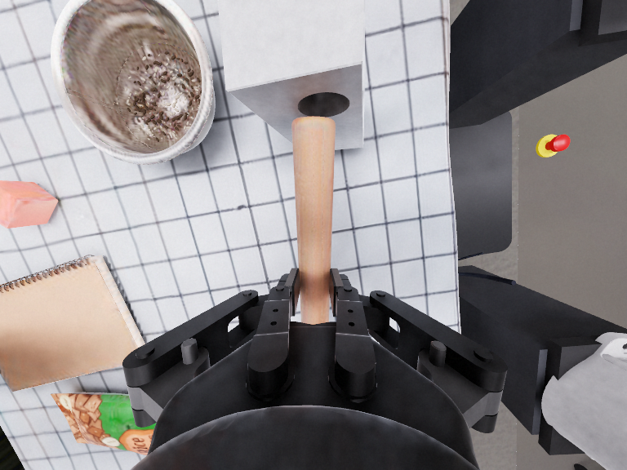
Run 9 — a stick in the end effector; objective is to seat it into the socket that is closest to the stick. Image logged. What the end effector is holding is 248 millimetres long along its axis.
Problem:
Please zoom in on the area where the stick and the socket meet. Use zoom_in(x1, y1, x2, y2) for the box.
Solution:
zoom_in(170, 50, 420, 300)
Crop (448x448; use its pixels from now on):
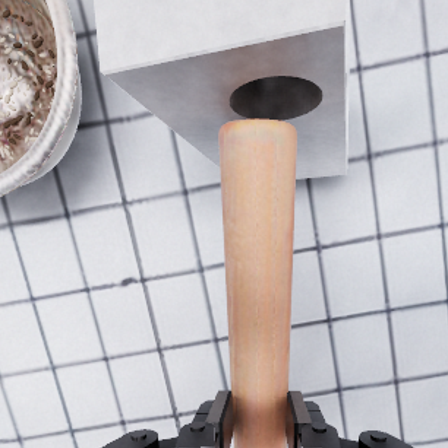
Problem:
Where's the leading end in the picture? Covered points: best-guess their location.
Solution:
(257, 123)
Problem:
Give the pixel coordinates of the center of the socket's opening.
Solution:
(275, 101)
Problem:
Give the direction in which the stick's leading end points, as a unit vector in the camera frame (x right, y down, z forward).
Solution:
[-0.01, -0.92, -0.39]
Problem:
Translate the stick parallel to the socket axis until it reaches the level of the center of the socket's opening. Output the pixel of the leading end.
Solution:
(256, 109)
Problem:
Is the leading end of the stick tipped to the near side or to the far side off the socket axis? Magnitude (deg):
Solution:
Near side, 13.3 degrees
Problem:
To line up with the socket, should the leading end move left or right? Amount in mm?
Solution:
Right, 6 mm
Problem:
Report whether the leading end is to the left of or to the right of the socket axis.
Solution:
Left
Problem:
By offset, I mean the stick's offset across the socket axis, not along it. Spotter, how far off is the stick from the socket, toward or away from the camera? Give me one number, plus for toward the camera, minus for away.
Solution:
-5 mm
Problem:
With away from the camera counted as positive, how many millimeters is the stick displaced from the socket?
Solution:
5 mm
